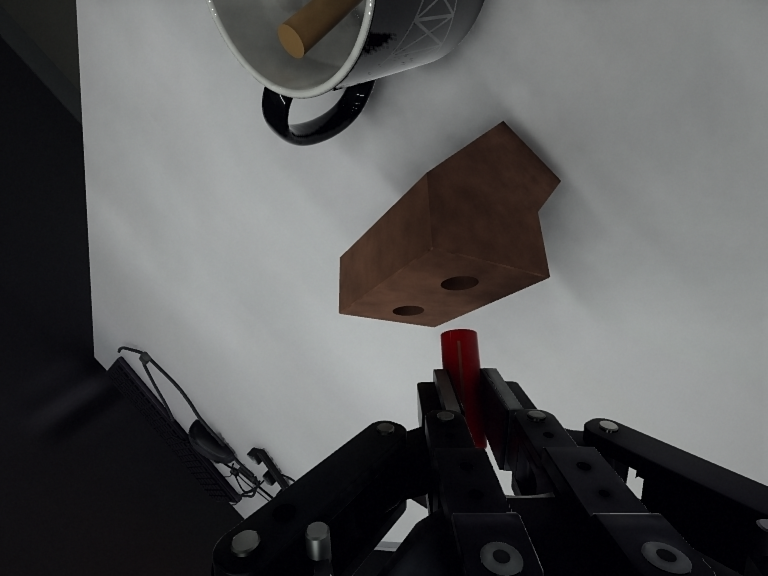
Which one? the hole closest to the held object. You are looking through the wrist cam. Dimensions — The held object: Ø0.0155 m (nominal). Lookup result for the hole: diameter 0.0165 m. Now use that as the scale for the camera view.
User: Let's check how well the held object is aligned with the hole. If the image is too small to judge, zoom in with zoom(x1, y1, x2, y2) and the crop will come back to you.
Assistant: zoom(310, 200, 560, 450)
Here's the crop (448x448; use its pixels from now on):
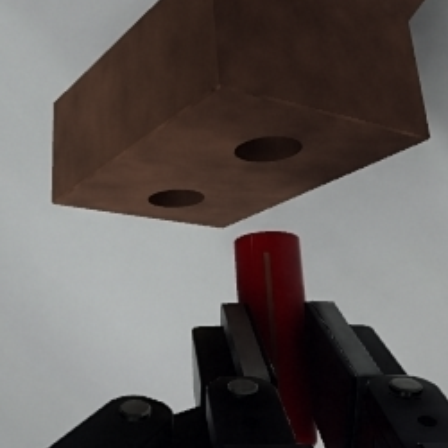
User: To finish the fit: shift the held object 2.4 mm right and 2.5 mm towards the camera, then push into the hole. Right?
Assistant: Yes. It's already straight, so go ahead.
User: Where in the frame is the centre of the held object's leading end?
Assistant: [266, 239]
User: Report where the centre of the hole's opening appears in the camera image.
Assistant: [268, 149]
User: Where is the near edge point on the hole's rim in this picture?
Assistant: [266, 136]
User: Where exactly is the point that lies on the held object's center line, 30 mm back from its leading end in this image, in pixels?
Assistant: [277, 370]
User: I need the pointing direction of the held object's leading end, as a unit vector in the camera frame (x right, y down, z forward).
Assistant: [-0.01, -0.93, 0.37]
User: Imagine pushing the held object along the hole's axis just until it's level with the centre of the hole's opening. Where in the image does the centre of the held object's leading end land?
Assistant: [258, 154]
